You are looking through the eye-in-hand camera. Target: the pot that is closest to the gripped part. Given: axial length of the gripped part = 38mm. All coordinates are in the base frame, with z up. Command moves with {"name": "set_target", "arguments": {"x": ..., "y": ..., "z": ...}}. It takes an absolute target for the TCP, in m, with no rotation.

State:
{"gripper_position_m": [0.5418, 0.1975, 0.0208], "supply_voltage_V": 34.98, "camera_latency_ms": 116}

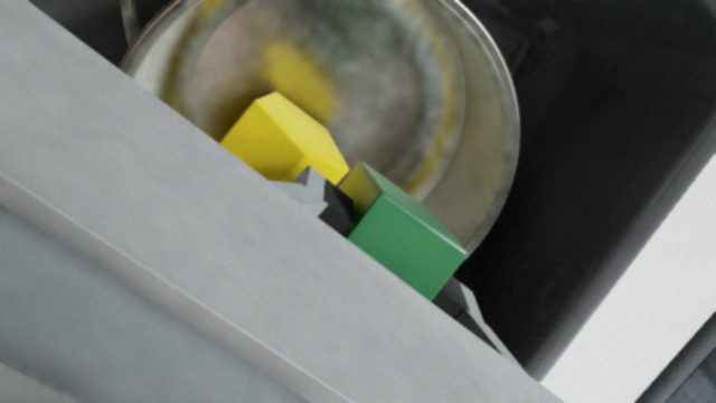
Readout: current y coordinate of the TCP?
0.1975
